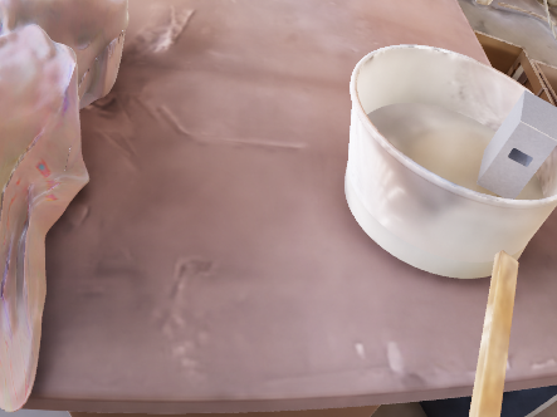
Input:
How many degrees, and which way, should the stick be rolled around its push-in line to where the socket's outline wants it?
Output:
14.2° counterclockwise.
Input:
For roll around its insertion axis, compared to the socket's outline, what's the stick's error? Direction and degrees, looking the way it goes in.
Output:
Clockwise 14.2°
